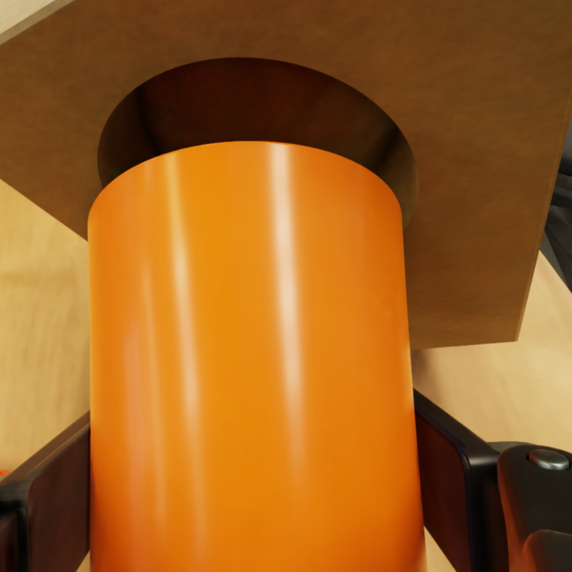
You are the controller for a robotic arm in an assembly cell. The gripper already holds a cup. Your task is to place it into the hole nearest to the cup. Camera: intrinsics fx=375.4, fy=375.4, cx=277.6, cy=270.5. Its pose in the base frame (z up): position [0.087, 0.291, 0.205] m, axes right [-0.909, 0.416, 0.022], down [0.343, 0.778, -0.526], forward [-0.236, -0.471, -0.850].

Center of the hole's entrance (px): (258, 210)
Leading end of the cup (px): (250, 247)
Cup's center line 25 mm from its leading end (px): (254, 338)
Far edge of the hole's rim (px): (248, 284)
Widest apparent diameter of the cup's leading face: 312 px
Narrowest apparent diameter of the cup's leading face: 159 px
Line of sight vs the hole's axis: 49.4 deg
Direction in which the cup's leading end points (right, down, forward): [-0.07, -0.91, 0.42]
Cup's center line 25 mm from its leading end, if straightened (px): (239, 334)
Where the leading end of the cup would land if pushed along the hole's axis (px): (253, 224)

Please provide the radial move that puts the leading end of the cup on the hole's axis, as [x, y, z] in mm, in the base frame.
[-1.4, 0.7, 6.1]

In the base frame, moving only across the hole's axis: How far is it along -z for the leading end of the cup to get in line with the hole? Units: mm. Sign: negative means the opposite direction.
-6.1

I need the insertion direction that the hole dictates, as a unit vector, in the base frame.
[-0.48, -0.88, 0.00]

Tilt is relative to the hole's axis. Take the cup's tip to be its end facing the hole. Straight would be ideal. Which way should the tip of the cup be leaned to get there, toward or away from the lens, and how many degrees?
Away from the lens, 6.0°

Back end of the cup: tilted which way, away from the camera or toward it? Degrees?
Away from the camera, 6.0°

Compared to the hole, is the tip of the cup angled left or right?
Left.

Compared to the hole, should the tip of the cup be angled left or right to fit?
Right.

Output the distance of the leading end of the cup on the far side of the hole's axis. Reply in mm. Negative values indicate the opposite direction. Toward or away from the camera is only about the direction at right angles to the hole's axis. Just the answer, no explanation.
6.2

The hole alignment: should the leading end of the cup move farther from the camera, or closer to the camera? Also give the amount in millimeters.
6.2 mm closer
